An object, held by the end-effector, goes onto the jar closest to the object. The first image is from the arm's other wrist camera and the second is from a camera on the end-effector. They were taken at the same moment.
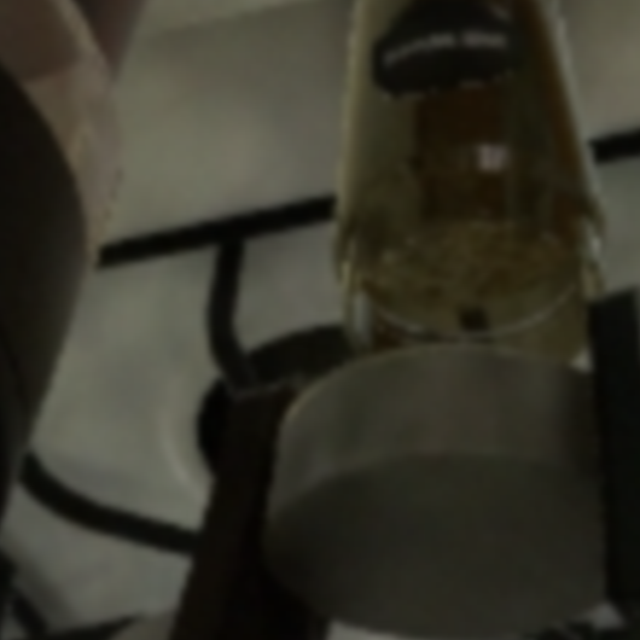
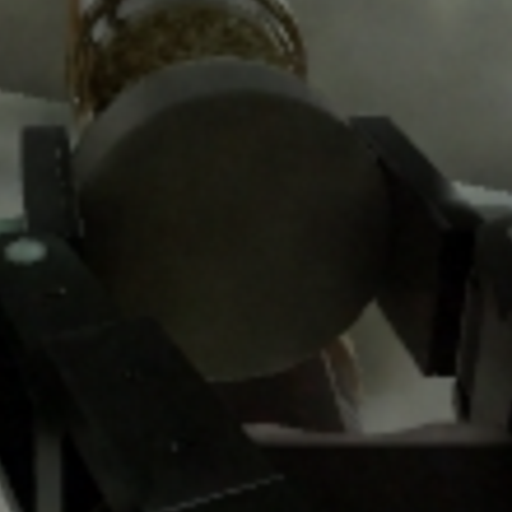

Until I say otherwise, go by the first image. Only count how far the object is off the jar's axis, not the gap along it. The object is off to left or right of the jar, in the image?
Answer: Left
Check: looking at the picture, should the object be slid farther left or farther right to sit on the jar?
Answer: Farther right
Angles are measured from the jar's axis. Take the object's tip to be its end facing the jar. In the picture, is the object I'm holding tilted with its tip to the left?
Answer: No
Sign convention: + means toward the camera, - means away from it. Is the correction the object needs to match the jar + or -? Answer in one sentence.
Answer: The correction is -.
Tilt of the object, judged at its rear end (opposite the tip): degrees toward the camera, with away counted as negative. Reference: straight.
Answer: -5.1°
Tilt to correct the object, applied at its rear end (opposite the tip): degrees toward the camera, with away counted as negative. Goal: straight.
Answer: 5.1°
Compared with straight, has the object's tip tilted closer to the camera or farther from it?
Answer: Closer to the camera.
